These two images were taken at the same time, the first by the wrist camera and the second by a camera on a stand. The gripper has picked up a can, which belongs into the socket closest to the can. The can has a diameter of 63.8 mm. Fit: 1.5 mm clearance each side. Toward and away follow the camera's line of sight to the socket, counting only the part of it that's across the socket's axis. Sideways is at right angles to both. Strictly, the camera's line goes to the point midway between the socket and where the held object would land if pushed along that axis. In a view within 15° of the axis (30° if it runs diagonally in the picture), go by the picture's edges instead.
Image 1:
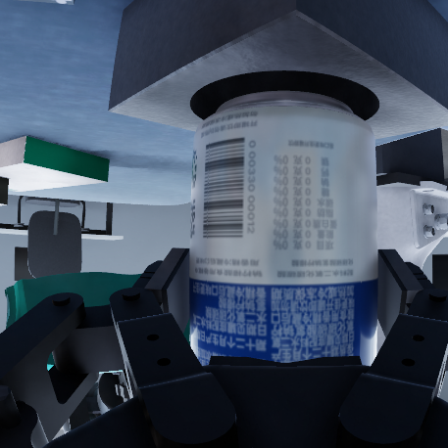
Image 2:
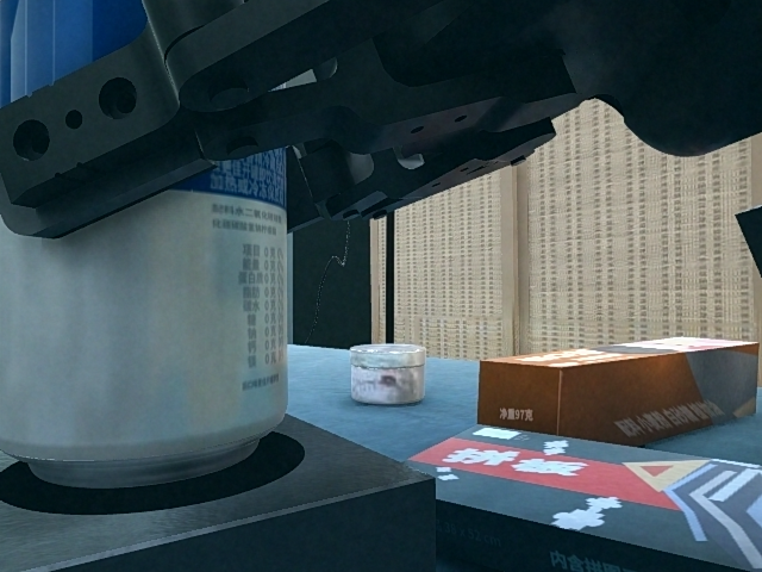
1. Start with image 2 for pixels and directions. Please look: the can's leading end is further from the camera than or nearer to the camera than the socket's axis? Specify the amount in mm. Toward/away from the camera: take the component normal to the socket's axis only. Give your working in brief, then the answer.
Image 2: leading end at [152, 454], socket at [162, 458]
Image 1: leading end at [284, 114], socket at [284, 109]
Let g be the gap along the axis, d the offset away from image 2's camera, and s the offset to the right in image 2
s ≈ -2.3 mm
In image 2 it looks 1.3 mm out along the axis: 0.96 g + 0.27 d = 1.3
In image 1 it looks -0.1 mm across the axis (right is positive): -0.86 d - 0.51 s = -0.1
Solving: g = 0.9 mm, d = 1.5 mm
So: Further, 1.5 mm
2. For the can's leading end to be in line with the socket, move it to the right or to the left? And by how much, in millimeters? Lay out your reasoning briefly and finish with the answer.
Leading end at [152, 454], socket at [162, 458]
Gap along the axis ≈ 1.0 mm
Pushed straight in, it lands at [152, 458]
Its miss has a component of 10.4 px to the left
Scale that way ≈ 4.56 px/mm
Offset = 10.4 / 4.56 = 2.3 mm
So: Right, 2.3 mm
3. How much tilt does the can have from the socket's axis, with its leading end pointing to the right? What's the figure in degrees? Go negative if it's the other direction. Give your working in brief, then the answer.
Leading end at [152, 454]
50 mm back along its center line: [151, 243]
If it were straight, that would be at [151, 243]
The difference has a component of 0.7 px to the left
At about 4.53 px/mm, that's 0.7 / 4.53 = 0.2 mm
Its back end leans asin(0.2 / 50) = 0° that way
So: 0
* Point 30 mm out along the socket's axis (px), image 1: [284, 193]
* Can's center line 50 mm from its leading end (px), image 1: [283, 254]
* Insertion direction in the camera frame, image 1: [0.00, -0.99, 0.15]
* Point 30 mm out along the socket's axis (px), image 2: [162, 332]
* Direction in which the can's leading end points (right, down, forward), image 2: [0.01, 1.00, -0.01]
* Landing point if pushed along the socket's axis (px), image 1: [284, 111]
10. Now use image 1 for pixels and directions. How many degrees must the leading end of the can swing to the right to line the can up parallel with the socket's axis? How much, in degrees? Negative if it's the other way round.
0
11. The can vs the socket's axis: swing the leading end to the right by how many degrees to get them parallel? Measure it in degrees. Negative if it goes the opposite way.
0
